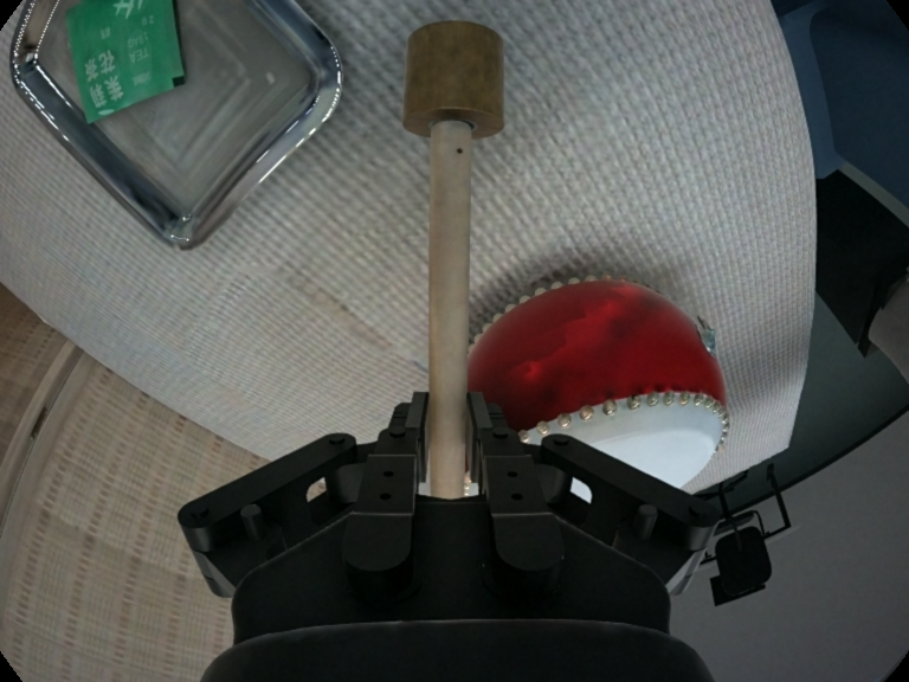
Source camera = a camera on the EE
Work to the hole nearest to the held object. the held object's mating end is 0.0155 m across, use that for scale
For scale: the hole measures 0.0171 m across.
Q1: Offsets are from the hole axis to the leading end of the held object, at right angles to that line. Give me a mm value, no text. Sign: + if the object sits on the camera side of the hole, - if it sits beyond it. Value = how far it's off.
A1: 8.2
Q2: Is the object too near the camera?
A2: Yes
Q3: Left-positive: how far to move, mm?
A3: -0.7 mm
